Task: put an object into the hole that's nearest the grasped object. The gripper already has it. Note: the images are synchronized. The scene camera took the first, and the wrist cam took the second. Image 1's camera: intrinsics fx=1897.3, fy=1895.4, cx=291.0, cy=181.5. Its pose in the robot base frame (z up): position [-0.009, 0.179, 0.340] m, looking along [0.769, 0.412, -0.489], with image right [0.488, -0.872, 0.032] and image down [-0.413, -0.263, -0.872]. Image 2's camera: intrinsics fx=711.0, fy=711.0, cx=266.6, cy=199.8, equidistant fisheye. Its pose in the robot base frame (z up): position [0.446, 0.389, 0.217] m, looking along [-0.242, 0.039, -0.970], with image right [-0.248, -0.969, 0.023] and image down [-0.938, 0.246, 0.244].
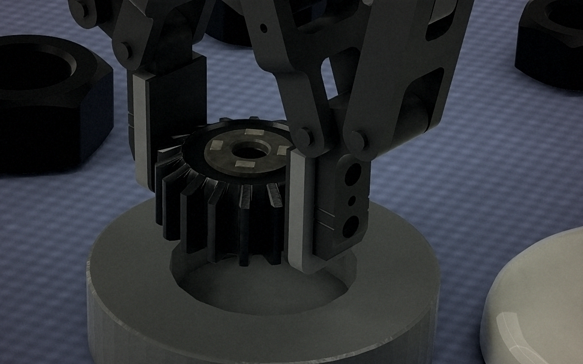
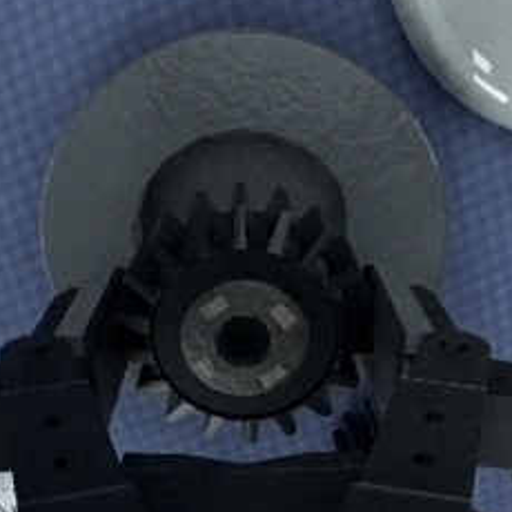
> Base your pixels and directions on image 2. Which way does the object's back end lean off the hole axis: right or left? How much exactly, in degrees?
0°
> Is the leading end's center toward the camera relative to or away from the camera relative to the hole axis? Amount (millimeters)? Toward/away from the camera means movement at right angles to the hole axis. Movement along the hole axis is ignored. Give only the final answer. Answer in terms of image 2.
away, 7.3 mm
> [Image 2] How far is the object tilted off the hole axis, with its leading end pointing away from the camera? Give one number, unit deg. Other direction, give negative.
-1
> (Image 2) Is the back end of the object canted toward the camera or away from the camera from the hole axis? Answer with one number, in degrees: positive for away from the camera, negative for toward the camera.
+1
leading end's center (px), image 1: [248, 219]
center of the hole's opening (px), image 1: [263, 263]
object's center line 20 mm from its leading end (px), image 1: [249, 156]
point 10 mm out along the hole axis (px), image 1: [264, 233]
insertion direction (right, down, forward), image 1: [-0.03, 0.87, 0.49]
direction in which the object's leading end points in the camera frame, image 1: [-0.03, 0.87, 0.50]
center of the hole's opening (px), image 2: [243, 240]
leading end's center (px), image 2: [245, 296]
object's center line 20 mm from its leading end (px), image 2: [244, 335]
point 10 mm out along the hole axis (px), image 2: [242, 253]
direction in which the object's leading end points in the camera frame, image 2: [-0.03, -0.25, 0.97]
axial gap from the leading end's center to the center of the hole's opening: 18.1 mm
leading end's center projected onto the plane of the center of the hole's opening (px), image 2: [245, 269]
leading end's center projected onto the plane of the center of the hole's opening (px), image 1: [247, 273]
